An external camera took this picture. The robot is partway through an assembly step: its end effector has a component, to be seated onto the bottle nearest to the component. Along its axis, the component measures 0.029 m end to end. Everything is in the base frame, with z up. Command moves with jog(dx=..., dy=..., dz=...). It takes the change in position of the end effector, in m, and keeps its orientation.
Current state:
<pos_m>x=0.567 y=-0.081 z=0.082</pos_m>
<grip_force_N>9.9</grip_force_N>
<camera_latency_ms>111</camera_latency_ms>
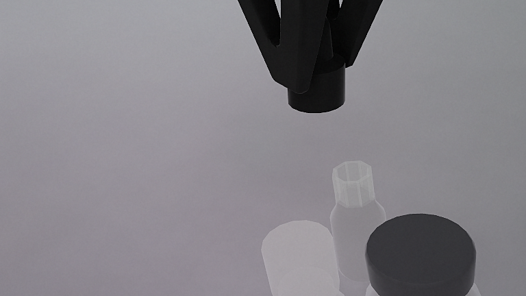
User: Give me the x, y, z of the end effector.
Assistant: x=0.567 y=-0.081 z=0.082

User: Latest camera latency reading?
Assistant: 111 ms

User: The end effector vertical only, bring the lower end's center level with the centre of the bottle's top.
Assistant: jog(dx=0.000, dy=0.000, dz=-0.029)
